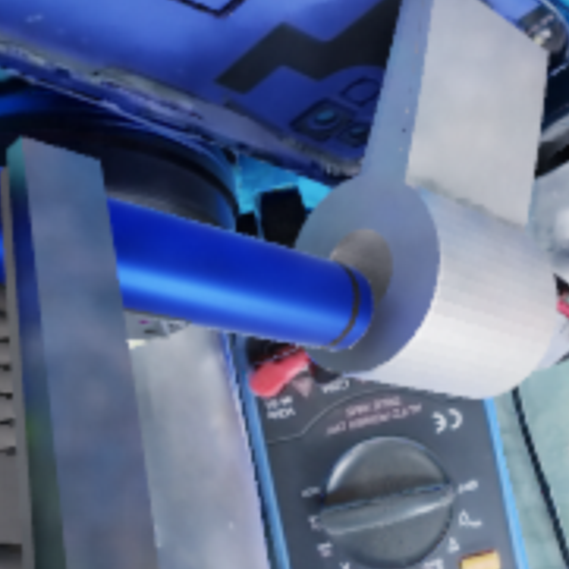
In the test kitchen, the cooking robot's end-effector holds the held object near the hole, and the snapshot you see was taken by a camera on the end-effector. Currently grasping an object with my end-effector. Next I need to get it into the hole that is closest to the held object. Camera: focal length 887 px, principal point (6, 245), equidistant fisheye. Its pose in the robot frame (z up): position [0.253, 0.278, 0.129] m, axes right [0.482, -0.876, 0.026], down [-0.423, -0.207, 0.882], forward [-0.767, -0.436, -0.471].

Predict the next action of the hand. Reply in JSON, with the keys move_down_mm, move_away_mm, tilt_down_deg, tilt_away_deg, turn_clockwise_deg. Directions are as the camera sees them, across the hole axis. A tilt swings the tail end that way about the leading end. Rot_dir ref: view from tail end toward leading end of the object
{"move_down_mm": -7.4, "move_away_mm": 1.8, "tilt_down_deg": -1, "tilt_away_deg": 4, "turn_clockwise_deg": 0}
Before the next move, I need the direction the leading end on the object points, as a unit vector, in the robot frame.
[-0.05, -1.00, -0.04]
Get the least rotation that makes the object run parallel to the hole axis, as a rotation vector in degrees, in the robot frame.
[-3, 0, 3]
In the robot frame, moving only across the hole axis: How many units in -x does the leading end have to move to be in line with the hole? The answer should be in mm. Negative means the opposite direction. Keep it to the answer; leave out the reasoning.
-3
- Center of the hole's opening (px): (358, 272)
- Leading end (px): (343, 308)
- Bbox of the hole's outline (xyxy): [325, 228, 392, 316]
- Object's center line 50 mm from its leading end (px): (145, 262)
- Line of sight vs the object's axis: 38 degrees
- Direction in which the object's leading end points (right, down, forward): [0.85, 0.19, 0.49]
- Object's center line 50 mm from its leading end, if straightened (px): (134, 255)
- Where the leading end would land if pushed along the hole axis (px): (354, 311)
